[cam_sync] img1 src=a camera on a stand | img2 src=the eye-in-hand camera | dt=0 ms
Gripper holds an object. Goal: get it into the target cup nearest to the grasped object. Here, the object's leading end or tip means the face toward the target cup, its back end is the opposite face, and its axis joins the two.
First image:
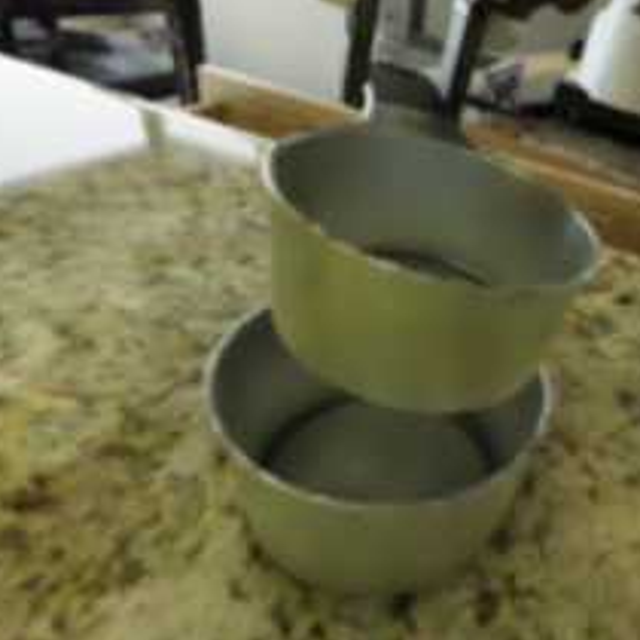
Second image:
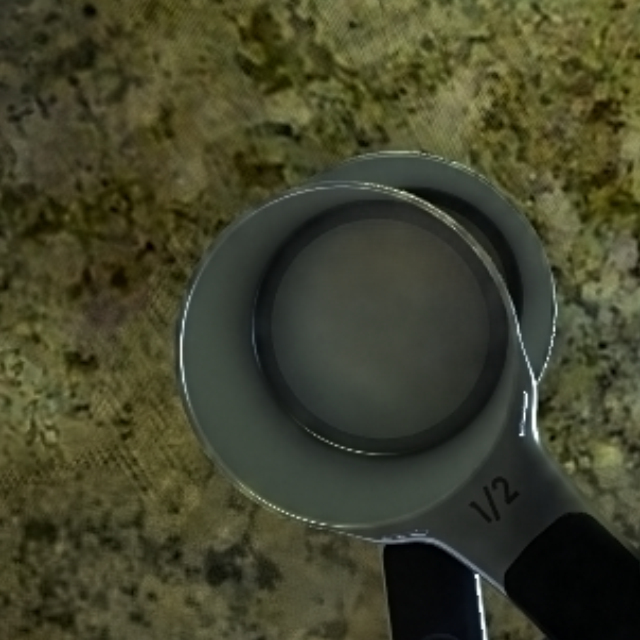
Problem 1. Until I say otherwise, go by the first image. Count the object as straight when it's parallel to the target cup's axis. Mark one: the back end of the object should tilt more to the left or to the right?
left
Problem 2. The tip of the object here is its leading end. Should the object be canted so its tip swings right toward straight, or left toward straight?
Right
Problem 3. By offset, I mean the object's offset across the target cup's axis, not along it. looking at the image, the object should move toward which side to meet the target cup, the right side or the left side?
the left side
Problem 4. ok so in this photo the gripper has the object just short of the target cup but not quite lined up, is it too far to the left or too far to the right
too far to the right
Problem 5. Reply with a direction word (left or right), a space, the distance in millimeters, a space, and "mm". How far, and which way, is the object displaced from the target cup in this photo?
right 4.7 mm
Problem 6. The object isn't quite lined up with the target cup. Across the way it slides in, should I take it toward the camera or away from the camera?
toward
